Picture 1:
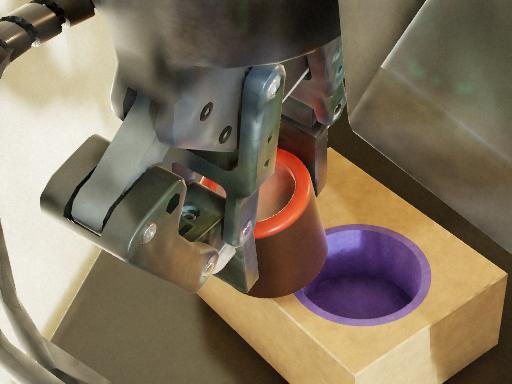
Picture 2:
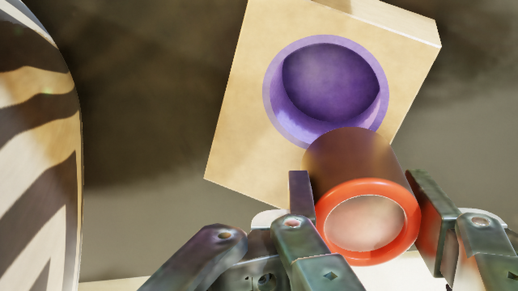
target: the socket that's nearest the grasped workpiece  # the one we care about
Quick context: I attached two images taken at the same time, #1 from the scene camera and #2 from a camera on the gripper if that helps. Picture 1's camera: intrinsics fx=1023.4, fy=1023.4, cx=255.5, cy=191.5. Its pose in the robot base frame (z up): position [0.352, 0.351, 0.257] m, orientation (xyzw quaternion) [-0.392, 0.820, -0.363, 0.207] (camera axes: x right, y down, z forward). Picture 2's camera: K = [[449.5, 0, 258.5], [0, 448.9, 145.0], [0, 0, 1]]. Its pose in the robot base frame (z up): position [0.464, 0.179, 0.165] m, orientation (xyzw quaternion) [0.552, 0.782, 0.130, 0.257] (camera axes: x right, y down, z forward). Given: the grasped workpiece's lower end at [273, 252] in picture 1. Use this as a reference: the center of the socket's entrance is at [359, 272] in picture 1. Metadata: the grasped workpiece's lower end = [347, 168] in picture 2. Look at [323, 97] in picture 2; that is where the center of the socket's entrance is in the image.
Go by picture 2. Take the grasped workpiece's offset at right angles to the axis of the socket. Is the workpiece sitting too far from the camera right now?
Yes
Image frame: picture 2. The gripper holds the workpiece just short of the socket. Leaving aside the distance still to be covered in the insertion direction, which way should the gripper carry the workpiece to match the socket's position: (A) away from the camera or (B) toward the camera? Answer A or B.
B
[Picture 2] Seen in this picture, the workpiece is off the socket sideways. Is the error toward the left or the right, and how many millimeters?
Toward the right, 15.9 mm
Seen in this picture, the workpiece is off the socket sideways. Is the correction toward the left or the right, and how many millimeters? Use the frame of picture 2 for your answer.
Toward the left, 15.9 mm
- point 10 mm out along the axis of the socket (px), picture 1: [359, 251]
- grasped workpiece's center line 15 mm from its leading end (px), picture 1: [265, 227]
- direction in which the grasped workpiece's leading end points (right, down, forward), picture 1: [0.20, 0.62, 0.76]
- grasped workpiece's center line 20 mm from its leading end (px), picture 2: [355, 198]
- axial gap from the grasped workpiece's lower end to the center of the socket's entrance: 5.0 mm
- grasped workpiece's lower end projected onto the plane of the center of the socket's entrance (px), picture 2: [348, 161]
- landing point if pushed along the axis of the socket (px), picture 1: [273, 262]
